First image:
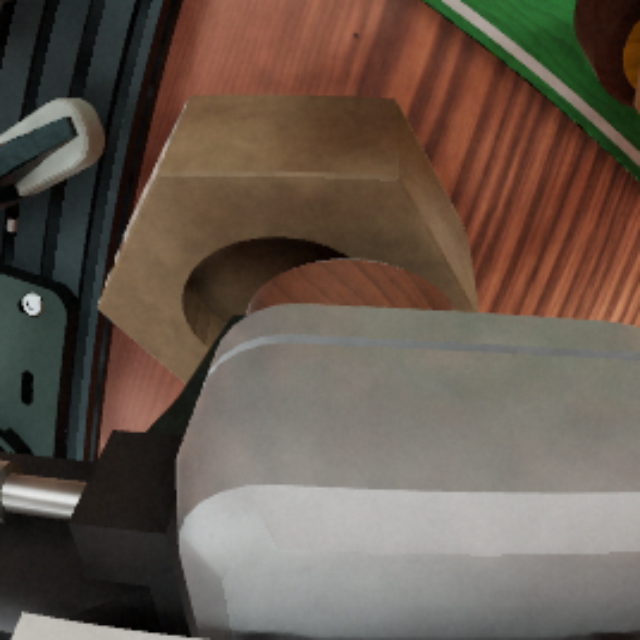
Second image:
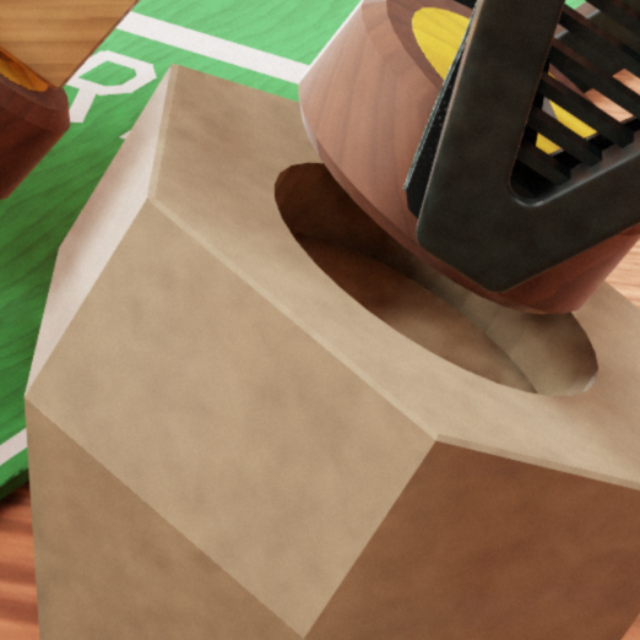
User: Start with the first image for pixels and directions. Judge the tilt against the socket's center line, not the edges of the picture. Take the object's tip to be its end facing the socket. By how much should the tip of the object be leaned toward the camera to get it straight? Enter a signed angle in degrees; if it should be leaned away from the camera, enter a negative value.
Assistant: -6°

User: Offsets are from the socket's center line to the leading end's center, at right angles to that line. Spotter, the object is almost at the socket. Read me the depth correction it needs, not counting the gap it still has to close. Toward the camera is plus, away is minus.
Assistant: -3 mm

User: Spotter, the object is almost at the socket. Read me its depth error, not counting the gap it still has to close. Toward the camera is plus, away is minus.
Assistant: +3 mm

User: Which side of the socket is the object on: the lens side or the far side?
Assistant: the lens side

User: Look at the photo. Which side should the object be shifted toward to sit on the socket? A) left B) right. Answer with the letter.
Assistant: A

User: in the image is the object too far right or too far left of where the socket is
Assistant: too far right
